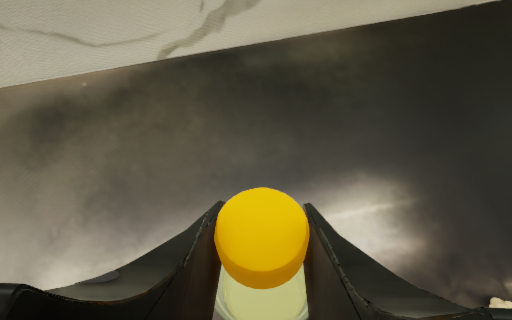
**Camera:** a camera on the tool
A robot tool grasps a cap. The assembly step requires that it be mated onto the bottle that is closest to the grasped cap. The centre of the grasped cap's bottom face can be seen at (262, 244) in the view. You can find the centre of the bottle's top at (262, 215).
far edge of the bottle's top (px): (262, 186)
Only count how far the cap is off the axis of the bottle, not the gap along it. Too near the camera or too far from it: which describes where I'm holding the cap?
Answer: Too near the camera.
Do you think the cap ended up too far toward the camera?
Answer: Yes
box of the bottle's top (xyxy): [232, 187, 293, 246]
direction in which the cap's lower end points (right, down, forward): [0.03, 0.58, 0.82]
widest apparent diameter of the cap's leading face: 88 px
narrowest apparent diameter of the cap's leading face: 84 px
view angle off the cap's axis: 22°
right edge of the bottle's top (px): (294, 214)
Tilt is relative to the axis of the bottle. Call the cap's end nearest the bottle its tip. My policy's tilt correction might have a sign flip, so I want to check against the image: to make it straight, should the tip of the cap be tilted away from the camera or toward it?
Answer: The tip should be tilted away from the camera.
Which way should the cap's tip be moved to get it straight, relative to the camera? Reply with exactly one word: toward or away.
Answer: away
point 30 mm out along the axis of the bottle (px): (262, 186)
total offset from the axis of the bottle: 16.6 mm
